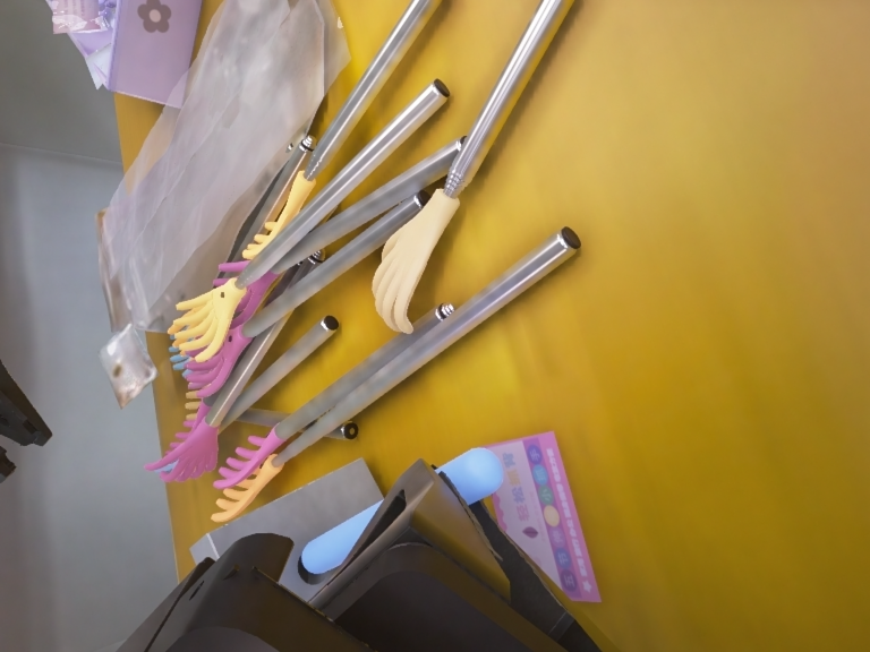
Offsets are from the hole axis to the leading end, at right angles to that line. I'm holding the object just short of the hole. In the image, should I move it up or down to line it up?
down
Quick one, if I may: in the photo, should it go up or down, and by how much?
Down, 2.6 mm
